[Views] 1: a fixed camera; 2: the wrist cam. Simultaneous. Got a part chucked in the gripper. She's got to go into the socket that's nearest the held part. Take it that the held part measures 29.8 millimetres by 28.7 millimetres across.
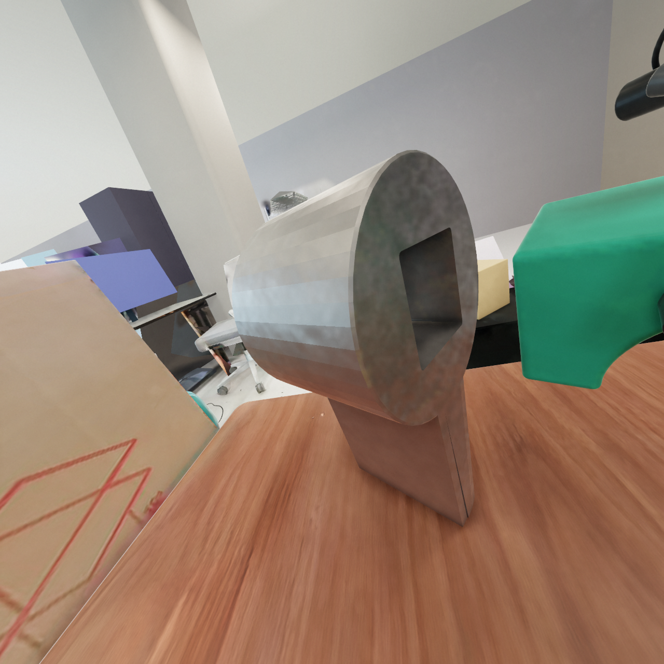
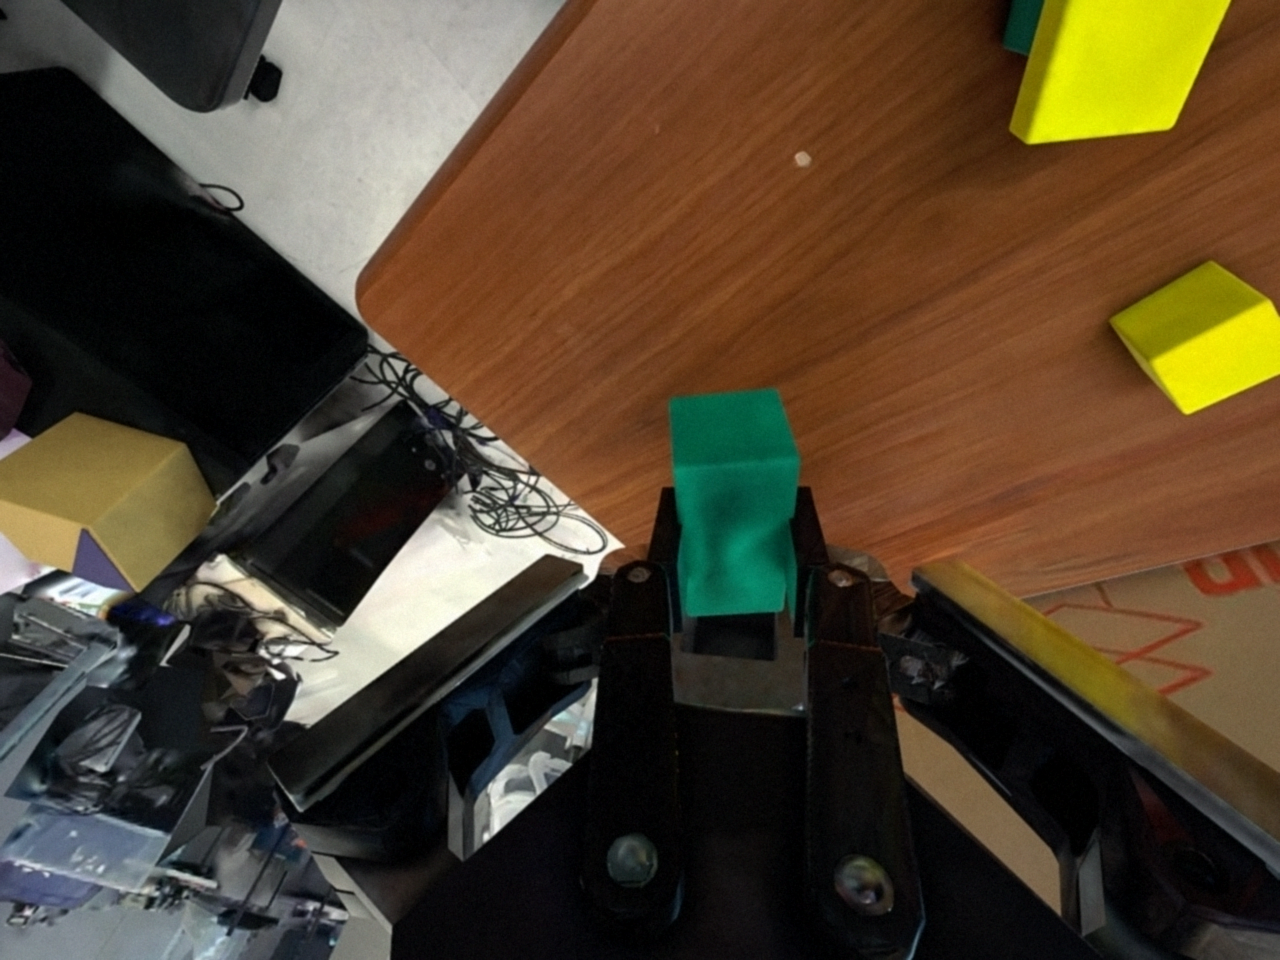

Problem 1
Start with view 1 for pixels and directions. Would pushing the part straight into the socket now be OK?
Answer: No. Twist the part 10° clockwise, as seen from its rear end. Then push it straight in.
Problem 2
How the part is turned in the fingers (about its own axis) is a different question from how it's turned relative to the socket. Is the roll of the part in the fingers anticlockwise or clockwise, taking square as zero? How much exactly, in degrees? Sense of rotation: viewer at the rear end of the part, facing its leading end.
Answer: 6° anticlockwise
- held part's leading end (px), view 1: [531, 290]
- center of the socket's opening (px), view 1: [437, 295]
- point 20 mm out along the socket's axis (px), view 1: [521, 291]
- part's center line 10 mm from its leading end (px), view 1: [594, 287]
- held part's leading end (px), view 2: [729, 575]
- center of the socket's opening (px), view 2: [730, 613]
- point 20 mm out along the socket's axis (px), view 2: [729, 578]
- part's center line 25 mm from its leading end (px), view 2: [729, 522]
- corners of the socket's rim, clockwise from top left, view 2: [689, 572], [777, 577], [778, 661], [679, 652]
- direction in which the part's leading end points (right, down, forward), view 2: [0.11, 0.73, 0.67]
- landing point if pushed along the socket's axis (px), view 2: [730, 613]
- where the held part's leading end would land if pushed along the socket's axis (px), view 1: [436, 295]
